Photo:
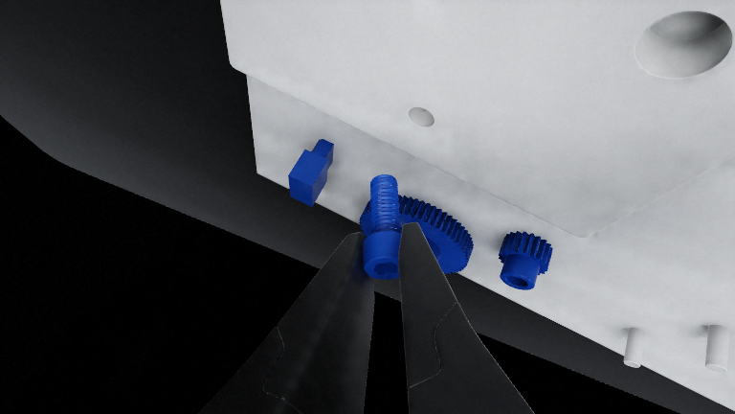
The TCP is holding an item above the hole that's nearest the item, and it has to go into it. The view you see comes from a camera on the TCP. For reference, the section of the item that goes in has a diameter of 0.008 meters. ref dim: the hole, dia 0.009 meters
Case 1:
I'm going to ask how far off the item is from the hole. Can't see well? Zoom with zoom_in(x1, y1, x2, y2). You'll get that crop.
zoom_in(230, 30, 480, 280)
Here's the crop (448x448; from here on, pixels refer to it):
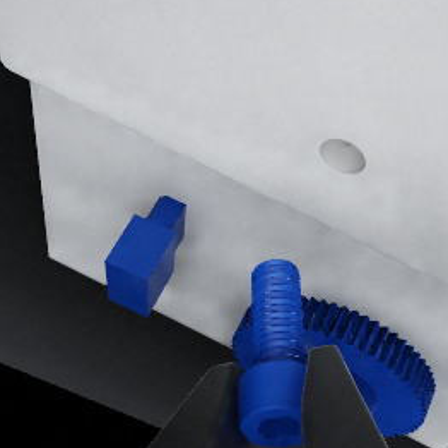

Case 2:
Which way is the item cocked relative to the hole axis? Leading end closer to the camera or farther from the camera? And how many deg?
farther, 12 deg

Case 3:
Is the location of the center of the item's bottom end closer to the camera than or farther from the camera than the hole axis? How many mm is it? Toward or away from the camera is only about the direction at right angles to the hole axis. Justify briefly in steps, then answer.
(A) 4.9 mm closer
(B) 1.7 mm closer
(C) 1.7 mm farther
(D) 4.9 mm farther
Leading end at (275, 274), hole at (342, 157)
Gap along the axis ≈ 31.6 mm
Pushed straight in, it lands at (344, 139)
Its miss has a component of 17.3 px closer to the camera
Scale that way ≈ 3.56 px/mm
Offset = 17.3 / 3.56 = 4.9 mm
So: A

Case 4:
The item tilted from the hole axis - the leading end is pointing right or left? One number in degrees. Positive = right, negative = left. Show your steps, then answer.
Leading end at (275, 274)
20 mm back along its center line: (280, 379)
If it were straight, that would be at (224, 376)
The difference has a component of 51.1 px right
At about 6.6 px/mm, that's 51.1 / 6.6 = 7.7 mm
Its tail end leans asin(7.7 / 20) = 23° that way, so its leading end points left
So: -23
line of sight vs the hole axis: 51 deg
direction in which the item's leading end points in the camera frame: [-0.01, -0.82, 0.58]
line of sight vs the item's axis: 52 deg
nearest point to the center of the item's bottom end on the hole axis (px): (275, 290)
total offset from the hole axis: 5.0 mm
